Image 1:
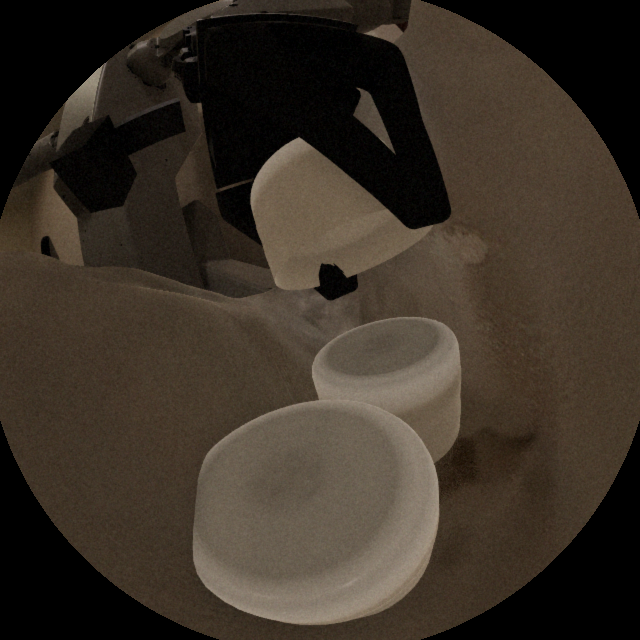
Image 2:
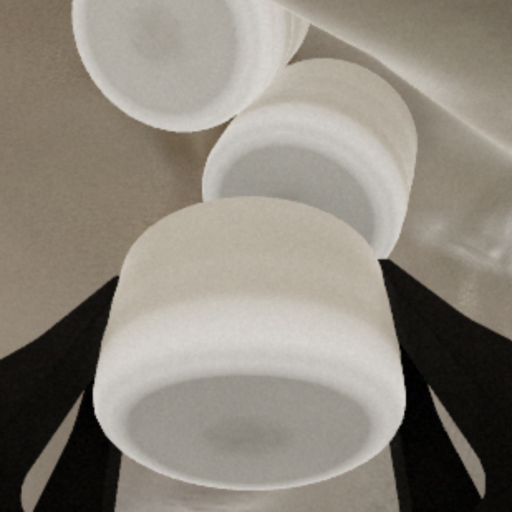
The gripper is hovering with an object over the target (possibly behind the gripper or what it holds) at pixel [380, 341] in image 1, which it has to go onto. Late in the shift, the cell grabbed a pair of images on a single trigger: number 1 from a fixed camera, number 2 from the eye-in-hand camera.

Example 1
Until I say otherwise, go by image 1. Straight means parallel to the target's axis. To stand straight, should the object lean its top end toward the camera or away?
toward
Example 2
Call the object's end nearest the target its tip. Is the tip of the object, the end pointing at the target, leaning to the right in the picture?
Yes
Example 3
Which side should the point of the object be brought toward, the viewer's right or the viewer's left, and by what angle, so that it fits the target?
The viewer's left, 8°
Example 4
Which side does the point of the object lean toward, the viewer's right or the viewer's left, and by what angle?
The viewer's right, 8°
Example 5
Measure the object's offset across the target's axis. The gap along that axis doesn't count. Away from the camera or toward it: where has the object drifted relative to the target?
Toward it
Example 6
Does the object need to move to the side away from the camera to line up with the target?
Yes
